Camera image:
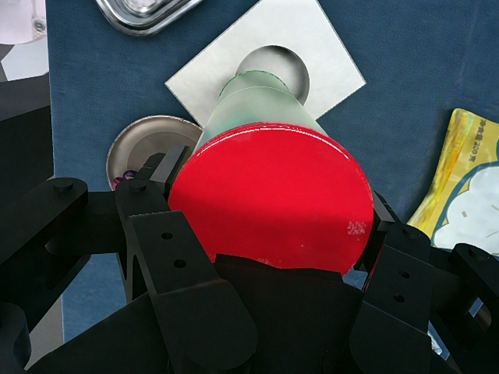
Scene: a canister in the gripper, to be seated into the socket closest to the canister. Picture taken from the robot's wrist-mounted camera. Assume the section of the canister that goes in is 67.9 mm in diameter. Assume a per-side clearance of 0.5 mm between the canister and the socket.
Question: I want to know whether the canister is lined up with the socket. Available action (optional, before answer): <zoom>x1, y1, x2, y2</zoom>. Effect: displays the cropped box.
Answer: <zoom>60, 0, 340, 280</zoom>
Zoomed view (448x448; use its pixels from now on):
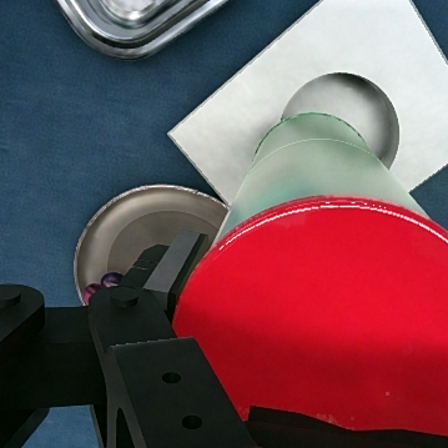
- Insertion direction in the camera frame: [-0.01, -0.41, 0.91]

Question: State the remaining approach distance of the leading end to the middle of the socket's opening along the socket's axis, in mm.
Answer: Hard to tell when looking along the axis: roughly 0 to 30 mm. A side view would help.
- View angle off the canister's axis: 11°
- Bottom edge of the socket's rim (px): [337, 199]

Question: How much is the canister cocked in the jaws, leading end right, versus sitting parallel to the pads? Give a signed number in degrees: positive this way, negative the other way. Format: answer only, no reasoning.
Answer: -1
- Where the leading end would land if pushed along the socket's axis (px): [311, 171]
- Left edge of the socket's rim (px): [277, 138]
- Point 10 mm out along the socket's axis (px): [340, 141]
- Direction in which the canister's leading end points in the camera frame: [-0.01, -0.41, 0.91]
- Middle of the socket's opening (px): [338, 138]

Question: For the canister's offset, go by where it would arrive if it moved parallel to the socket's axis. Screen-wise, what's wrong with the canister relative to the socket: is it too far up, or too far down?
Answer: It's too far down on the screen.

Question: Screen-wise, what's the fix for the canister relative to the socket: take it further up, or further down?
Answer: Take it further up on the screen.
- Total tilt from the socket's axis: 0°
